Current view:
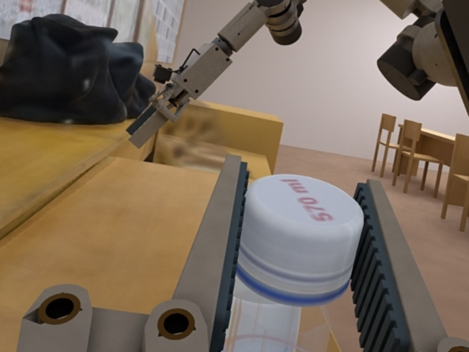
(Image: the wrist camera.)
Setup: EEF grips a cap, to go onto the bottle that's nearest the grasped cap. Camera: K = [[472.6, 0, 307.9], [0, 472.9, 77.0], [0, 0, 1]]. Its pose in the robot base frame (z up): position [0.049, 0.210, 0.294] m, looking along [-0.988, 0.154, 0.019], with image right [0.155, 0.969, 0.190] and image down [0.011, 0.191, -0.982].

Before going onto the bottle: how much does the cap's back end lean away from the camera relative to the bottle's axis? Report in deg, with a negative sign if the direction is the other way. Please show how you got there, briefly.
Leading end at (290, 265)
20 mm back along its center line: (305, 201)
If it were straight, that would be at (303, 195)
The difference has a component of 3.6 px towards the camera
At about 0.84 px/mm, that's 3.6 / 0.84 = 4.3 mm
Its back end leans asin(4.3 / 20) = 12° that way, so its leading end points away from the camera
=> -12
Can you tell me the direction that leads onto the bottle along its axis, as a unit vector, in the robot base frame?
[0.00, 0.00, -1.00]
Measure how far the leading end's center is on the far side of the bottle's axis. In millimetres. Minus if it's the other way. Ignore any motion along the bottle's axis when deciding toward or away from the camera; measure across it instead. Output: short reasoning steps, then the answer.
Leading end at (290, 265), bottle at (282, 307)
Gap along the axis ≈ 12.0 mm
Pushed straight on, it lands at (282, 308)
Its miss has a component of 0.3 px towards the camera
Scale that way ≈ 1.67 px/mm
Offset = 0.3 / 1.67 = 0.2 mm
=> -0.2
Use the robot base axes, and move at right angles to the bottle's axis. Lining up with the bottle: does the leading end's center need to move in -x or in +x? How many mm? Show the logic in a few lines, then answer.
Move right ≈ 0.0 mm, along [0.19, 0.98, 0.00]
Move away from the camera ≈ 0.2 mm, along [-0.98, 0.19, 0.00]
x: 0.0 × 0.19 + 0.2 × -0.98 = -0.2 mm
=> -x, 0.2 mm
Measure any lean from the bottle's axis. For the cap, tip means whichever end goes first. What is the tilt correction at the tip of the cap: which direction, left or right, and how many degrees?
Right, 2°
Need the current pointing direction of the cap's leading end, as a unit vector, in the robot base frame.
[-0.21, 0.01, -0.98]
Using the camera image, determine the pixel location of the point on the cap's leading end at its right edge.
(349, 280)
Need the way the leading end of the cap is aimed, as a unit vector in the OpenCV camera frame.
[-0.21, 0.96, 0.19]
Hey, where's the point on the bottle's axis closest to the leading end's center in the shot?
(290, 265)
